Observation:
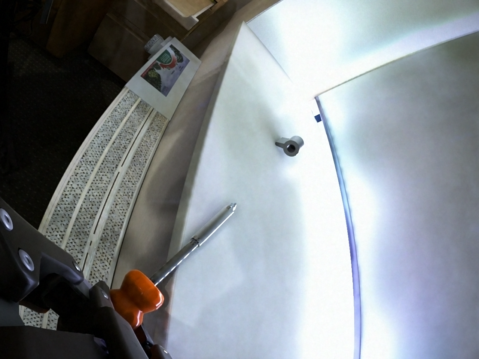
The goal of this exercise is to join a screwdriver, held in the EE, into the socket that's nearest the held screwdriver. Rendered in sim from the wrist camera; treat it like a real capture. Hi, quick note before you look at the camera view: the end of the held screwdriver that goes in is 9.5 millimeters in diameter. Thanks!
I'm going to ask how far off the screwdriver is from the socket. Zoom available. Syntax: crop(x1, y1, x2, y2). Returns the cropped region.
crop(210, 140, 330, 260)
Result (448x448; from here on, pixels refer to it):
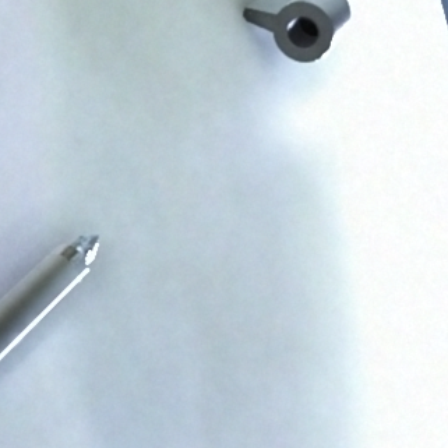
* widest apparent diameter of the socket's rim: 32 px
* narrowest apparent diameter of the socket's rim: 30 px
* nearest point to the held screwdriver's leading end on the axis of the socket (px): (114, 218)

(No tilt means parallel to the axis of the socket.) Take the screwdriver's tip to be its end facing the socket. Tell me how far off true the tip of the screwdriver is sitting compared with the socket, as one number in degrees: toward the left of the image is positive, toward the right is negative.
-4°
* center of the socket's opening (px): (303, 32)

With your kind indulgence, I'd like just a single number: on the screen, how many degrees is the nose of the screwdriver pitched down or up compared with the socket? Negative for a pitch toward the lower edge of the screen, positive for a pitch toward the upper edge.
+5°
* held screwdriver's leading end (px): (97, 235)

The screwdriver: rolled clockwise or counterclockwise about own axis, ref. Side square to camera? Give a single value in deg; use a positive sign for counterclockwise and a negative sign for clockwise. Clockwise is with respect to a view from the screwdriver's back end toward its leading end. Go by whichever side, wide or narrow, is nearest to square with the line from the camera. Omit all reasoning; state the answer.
29
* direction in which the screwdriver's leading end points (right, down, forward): [0.51, -0.44, 0.74]
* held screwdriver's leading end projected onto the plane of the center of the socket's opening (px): (291, 44)
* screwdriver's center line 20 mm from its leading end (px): (50, 281)
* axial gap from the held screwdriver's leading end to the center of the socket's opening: 181.5 mm
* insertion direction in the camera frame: [0.46, -0.37, 0.81]

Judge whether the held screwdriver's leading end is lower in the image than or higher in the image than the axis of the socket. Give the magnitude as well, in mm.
6.0 mm lower

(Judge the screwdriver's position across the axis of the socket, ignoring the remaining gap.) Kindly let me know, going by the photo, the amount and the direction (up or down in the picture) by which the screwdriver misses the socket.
Down, 6.0 mm
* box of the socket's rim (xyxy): [287, 16, 318, 47]
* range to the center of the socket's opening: 34.7 cm
